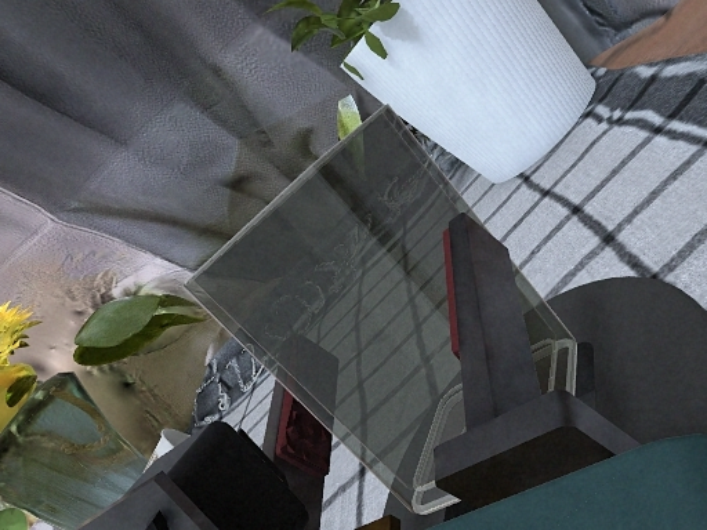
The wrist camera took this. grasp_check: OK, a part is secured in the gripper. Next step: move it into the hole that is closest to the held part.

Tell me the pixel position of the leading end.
[499, 426]
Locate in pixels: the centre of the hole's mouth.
[517, 438]
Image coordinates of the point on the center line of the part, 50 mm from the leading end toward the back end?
[389, 303]
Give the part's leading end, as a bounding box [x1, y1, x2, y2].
[411, 336, 580, 523]
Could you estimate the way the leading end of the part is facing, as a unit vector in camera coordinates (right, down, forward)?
[0.66, 0.74, 0.13]
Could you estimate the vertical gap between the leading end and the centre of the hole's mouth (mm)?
7.5 mm
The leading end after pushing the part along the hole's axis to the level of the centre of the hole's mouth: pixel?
[517, 440]
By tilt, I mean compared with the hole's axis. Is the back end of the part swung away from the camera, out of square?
Yes
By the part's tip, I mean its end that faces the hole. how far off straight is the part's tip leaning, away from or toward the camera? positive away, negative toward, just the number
-3°
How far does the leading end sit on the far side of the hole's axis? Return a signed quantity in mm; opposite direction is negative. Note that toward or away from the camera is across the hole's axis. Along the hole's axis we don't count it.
-0.3
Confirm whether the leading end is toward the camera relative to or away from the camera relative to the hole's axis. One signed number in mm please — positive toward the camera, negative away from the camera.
0.3
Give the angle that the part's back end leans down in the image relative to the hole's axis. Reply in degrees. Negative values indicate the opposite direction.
-8
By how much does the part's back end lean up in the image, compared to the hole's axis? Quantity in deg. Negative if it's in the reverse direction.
8
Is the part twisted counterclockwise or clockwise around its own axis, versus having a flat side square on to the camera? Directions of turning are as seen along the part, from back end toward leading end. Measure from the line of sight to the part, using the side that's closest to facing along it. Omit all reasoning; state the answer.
clockwise
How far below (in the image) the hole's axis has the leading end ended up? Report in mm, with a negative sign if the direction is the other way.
0.6
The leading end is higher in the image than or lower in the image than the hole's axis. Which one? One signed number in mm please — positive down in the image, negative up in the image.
0.6
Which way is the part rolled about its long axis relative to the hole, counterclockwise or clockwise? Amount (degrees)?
counterclockwise, 3°
